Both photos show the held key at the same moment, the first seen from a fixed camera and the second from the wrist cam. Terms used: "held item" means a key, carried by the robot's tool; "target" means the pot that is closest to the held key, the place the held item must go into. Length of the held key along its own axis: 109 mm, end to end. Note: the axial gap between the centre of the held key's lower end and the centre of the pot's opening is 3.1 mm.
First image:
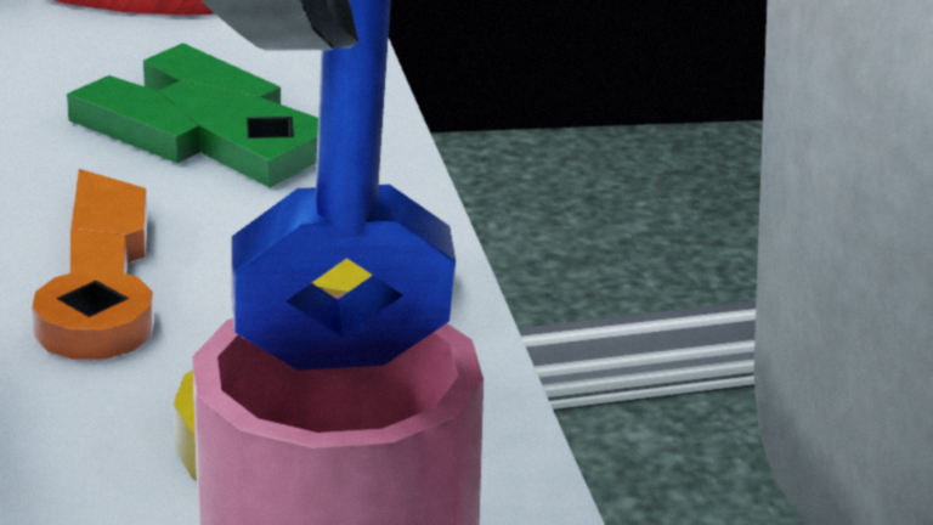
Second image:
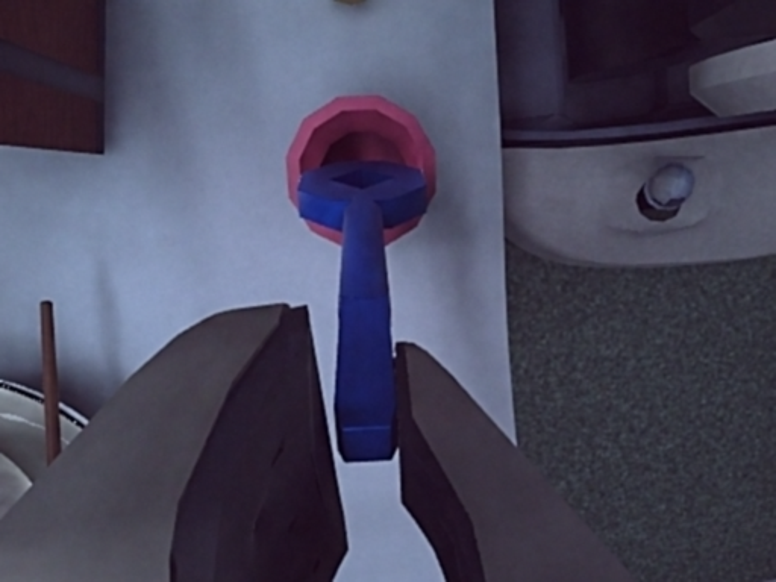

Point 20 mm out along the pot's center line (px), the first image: (337, 259)
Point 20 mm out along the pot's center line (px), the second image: (361, 173)
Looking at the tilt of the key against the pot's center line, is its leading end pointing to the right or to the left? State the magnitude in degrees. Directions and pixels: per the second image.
Left, 1°
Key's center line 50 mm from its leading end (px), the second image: (363, 242)
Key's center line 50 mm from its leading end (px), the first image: (350, 127)
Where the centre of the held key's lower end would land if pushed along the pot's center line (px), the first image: (338, 366)
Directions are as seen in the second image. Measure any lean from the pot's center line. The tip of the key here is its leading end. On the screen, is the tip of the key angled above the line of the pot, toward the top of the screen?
Yes
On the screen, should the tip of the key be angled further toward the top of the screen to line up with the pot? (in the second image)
No
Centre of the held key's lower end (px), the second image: (362, 173)
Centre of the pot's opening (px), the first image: (337, 366)
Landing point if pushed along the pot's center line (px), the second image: (362, 173)
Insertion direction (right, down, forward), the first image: [-0.02, 0.87, 0.50]
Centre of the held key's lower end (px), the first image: (338, 350)
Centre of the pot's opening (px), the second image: (361, 174)
